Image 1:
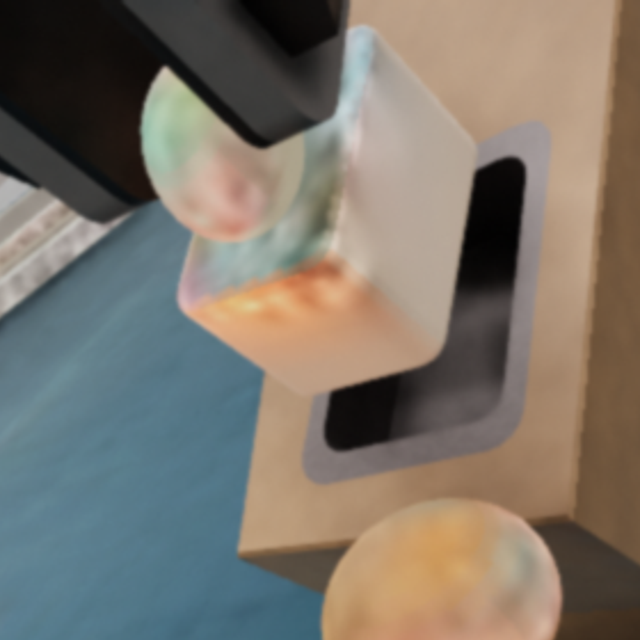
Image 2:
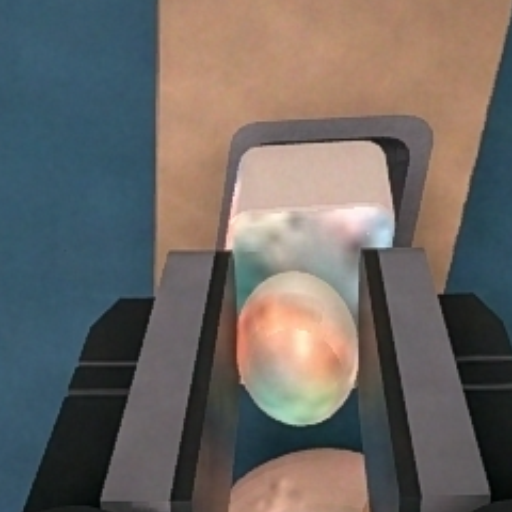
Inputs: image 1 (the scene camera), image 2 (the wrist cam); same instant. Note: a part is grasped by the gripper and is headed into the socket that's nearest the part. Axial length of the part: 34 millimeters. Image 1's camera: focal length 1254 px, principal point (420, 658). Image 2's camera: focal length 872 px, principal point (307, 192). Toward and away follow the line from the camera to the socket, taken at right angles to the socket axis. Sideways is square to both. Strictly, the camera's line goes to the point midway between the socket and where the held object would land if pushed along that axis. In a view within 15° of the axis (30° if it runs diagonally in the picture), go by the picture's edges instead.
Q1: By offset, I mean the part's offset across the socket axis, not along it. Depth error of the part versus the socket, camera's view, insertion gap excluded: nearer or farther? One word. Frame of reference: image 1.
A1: farther
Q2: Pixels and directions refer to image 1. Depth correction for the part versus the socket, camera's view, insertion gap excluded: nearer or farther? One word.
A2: nearer
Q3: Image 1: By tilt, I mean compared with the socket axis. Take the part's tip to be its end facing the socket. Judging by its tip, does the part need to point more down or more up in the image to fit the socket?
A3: up
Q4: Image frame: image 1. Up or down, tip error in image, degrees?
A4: Down 3°
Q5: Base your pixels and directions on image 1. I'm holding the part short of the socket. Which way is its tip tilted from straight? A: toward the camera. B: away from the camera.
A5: A
